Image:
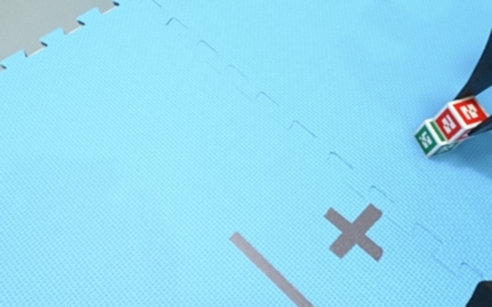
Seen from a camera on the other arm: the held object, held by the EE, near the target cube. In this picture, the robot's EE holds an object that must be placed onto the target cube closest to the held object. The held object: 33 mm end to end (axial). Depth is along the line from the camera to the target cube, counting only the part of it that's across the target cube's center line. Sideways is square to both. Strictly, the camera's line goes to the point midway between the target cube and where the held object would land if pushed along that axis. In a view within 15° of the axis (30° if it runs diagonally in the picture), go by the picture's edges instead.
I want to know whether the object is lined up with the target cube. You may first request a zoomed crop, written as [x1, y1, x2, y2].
[392, 90, 492, 190]
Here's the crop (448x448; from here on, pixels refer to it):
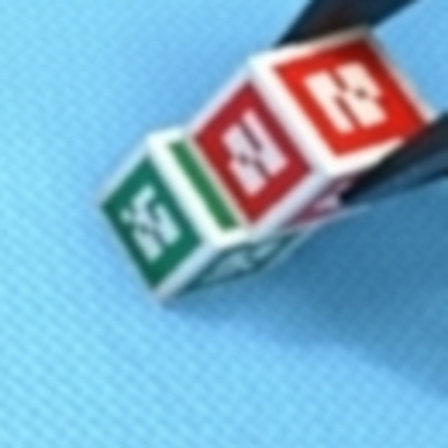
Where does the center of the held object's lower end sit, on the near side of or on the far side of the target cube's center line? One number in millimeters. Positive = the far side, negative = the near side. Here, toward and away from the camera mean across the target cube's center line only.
6.2
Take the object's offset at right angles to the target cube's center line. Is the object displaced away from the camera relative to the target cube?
Yes
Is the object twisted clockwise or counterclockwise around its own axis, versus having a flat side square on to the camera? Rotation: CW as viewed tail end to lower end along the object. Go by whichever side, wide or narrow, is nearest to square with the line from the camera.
Clockwise
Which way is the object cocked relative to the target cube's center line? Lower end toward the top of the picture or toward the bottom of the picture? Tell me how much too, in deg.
1° up
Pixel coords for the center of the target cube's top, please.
(239,174)
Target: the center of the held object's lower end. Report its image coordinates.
(270,171)
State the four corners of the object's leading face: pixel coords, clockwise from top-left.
(177,134), (288,101), (365,208), (251,244)
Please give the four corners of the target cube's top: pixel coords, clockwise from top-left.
(146,136), (260,104), (335,213), (217,247)
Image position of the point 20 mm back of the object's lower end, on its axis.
(317,127)
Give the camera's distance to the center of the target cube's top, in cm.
45.6 cm
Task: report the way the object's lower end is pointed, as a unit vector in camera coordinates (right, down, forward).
[-0.05, 0.45, 0.89]
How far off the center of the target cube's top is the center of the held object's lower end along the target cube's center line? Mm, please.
0.6 mm
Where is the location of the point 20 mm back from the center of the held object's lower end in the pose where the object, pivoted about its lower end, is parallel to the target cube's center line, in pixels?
(317,126)
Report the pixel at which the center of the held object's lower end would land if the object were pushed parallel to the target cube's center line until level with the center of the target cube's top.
(269,172)
